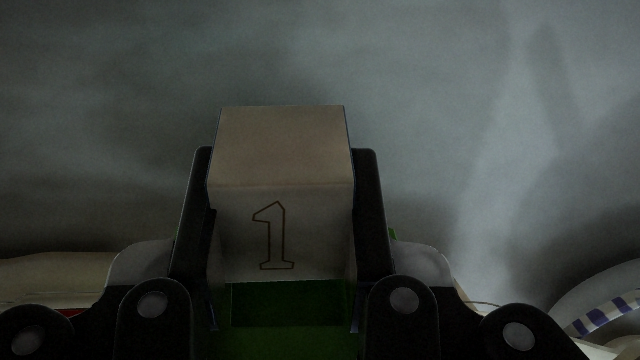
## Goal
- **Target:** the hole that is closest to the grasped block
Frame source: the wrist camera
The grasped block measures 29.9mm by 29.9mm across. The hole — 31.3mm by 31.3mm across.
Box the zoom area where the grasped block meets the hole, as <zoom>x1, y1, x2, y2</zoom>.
<zoom>100, 60, 400, 360</zoom>
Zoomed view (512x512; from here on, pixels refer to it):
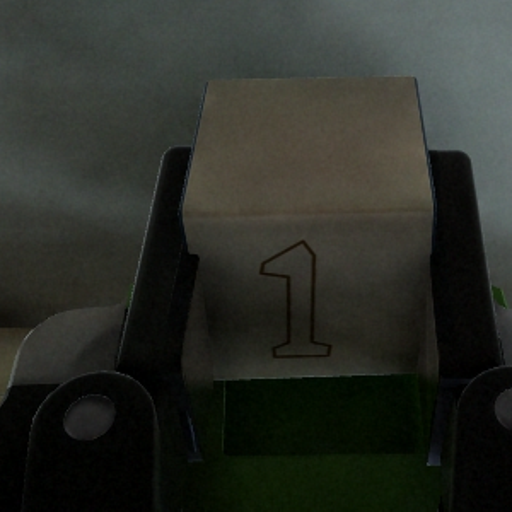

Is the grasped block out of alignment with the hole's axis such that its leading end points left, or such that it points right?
right

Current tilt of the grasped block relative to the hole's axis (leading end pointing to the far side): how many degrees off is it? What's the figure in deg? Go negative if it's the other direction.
1

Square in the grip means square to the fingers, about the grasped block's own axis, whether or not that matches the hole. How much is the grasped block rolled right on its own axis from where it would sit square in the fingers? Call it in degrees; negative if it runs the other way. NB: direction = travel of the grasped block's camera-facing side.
0

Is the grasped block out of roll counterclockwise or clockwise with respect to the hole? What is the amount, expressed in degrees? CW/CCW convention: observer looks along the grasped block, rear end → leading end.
clockwise, 3 deg

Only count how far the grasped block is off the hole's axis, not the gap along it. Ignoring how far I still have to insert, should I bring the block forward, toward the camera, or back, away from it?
I should bring it forward.

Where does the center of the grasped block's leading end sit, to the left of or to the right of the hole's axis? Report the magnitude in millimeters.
left, 2.8 mm

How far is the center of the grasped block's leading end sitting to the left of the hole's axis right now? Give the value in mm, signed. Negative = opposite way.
2.8
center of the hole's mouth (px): [329, 367]
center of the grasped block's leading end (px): [319, 301]
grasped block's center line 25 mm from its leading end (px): [311, 166]
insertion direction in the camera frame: [-0.12, 0.78, 0.61]
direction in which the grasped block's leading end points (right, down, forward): [0.00, 0.78, 0.63]
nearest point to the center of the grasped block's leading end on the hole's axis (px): [335, 323]
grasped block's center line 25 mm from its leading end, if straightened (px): [334, 165]
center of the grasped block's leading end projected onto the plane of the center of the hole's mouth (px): [314, 344]
